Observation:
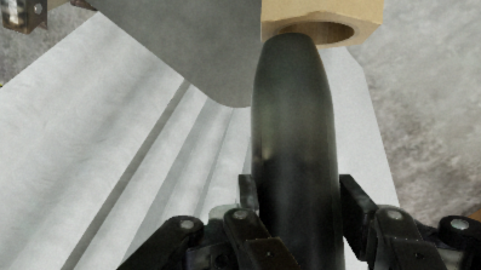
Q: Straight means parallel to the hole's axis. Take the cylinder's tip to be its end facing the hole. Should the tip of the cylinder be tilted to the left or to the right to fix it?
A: The tip should be tilted to the right.
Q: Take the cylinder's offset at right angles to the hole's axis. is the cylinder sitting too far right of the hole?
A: no
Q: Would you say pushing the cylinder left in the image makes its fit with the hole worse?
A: Yes
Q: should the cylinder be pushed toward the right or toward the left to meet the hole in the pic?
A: toward the right
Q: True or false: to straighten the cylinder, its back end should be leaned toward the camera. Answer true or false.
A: false
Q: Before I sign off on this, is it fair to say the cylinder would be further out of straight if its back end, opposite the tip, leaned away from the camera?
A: No
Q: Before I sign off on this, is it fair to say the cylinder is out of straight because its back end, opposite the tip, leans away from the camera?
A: No
